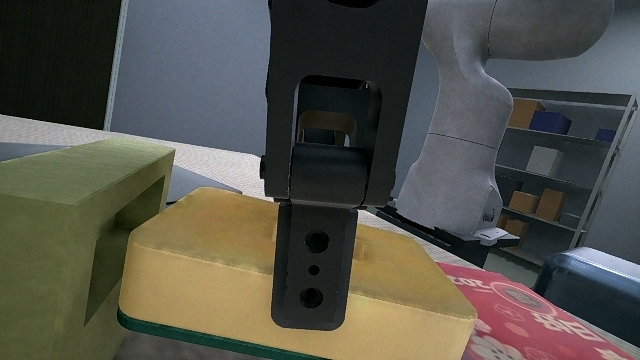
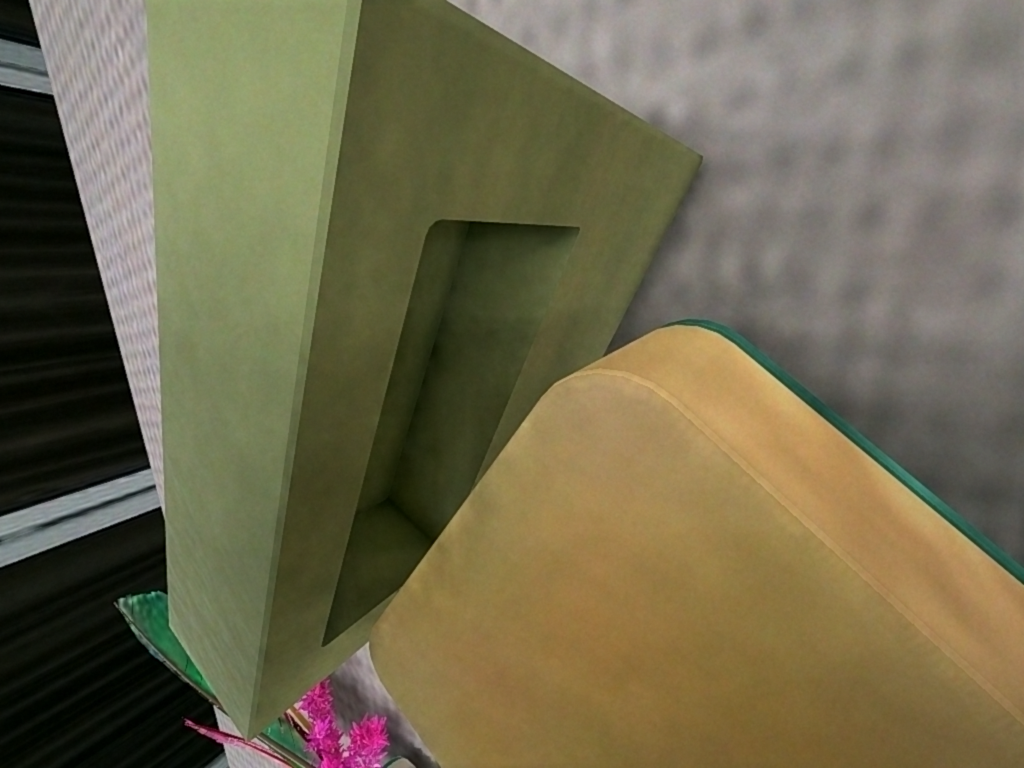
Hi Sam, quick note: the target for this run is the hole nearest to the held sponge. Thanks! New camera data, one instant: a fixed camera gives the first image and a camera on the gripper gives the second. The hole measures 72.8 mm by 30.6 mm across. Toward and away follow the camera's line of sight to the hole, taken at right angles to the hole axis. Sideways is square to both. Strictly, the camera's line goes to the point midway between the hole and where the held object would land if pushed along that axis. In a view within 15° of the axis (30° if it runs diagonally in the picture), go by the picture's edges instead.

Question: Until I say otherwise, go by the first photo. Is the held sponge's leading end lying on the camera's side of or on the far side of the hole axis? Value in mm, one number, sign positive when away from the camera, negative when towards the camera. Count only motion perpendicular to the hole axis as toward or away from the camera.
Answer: 1
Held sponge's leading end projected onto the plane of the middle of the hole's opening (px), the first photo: x=135, y=232
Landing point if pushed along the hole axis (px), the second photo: x=446, y=449
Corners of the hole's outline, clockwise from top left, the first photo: x=98, y=227, x=165, y=173, x=155, y=231, x=83, y=328
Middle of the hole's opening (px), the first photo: x=135, y=230
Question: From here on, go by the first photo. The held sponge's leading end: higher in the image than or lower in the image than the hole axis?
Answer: Lower
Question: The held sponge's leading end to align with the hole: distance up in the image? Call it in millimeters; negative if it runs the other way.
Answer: 1
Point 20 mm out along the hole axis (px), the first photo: x=190, y=238
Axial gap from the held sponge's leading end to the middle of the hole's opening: 11 mm
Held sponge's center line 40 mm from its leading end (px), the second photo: x=716, y=734
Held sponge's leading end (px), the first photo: x=165, y=236
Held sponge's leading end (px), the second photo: x=497, y=493
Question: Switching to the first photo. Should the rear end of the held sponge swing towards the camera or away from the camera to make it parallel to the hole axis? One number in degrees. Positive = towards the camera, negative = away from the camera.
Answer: -10.0
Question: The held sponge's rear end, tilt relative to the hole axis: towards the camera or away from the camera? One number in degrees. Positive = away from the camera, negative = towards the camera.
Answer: -10.0
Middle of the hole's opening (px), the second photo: x=440, y=455
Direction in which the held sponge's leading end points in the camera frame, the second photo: [-0.68, -0.68, 0.27]
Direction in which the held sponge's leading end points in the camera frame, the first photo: [-0.97, -0.25, -0.08]
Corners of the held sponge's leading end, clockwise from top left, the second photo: x=560, y=363, x=666, y=313, x=472, y=545, x=359, y=640
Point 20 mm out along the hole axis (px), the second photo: x=542, y=541
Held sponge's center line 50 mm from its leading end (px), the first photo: x=288, y=264
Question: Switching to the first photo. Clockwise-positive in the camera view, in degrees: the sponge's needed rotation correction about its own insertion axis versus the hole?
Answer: 1.8°
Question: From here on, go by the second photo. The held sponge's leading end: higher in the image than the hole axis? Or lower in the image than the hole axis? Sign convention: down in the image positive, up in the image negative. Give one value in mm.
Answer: -1
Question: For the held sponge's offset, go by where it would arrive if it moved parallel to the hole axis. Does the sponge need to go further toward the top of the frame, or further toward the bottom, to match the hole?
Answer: Further toward the bottom
